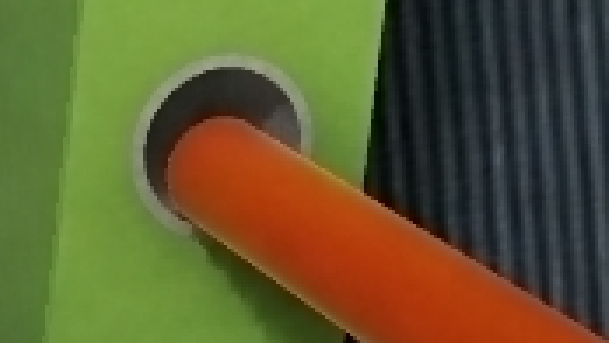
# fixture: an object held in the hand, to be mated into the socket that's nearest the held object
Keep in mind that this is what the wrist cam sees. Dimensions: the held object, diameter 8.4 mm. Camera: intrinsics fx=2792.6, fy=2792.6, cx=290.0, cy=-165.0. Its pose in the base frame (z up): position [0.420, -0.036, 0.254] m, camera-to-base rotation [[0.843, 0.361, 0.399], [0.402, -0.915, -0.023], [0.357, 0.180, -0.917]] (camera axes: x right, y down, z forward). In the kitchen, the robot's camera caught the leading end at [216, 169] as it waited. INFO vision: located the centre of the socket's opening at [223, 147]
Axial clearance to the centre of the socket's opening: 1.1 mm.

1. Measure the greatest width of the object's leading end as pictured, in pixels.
112 px
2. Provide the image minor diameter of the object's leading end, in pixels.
97 px
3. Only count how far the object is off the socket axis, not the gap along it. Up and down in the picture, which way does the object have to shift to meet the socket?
Up
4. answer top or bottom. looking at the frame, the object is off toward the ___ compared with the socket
bottom
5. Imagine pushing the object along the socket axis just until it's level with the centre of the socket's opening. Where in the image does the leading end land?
[211, 165]
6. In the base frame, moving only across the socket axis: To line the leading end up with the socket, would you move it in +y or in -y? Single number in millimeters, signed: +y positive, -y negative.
1.6
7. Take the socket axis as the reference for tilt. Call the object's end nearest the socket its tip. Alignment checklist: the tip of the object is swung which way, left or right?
left
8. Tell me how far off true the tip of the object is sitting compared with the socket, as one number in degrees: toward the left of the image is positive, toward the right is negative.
4.4°
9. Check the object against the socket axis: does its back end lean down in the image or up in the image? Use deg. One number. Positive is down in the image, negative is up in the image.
-0.8
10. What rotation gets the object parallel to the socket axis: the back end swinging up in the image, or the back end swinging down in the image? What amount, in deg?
Down, 0.8°
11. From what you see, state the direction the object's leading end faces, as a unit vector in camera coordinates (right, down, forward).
[-0.43, -0.16, 0.89]
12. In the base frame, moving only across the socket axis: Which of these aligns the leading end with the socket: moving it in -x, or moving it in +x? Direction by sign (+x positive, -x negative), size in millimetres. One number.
0.3
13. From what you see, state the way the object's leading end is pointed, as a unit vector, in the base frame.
[-0.06, -0.05, -1.00]
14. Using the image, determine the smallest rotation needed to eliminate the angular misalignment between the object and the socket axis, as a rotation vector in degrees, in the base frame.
[3, -4, 0]
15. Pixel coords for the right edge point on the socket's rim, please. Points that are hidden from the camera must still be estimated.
[300, 138]
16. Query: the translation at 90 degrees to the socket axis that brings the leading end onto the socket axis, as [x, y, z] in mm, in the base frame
[0.3, 1.6, 0.0]
